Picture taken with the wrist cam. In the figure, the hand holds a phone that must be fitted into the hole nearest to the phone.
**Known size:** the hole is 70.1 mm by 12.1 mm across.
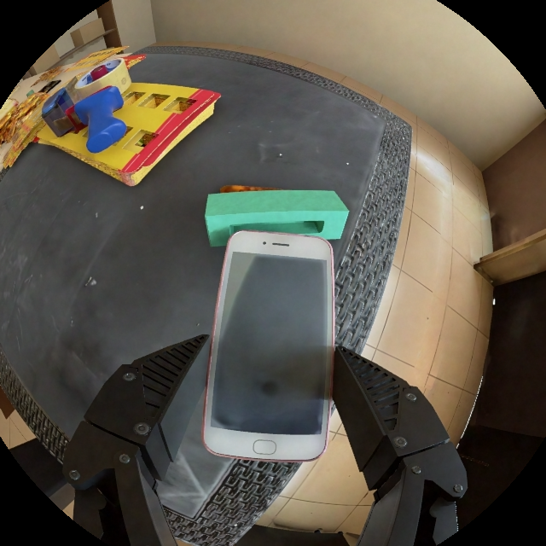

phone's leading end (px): (281, 235)
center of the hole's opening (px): (278, 228)
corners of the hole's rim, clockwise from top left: (228, 224), (325, 220), (322, 233), (230, 238)
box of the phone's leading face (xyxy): [238, 227, 324, 244]
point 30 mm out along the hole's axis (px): (286, 257)
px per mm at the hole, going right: 1.4
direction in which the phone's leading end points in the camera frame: [0.08, -0.91, 0.40]
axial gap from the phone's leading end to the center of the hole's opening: 11.2 mm
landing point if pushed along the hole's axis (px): (278, 226)
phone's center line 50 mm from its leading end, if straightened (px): (298, 296)

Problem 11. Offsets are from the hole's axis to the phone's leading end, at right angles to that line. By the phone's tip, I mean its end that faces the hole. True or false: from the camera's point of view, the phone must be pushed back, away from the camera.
True

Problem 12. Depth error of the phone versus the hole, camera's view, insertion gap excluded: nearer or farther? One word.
nearer

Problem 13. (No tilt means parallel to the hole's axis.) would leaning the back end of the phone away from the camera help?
no

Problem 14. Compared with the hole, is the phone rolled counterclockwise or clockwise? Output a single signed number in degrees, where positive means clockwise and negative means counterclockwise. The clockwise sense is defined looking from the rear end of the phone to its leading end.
-1

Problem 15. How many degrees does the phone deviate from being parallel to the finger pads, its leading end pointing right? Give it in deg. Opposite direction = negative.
0
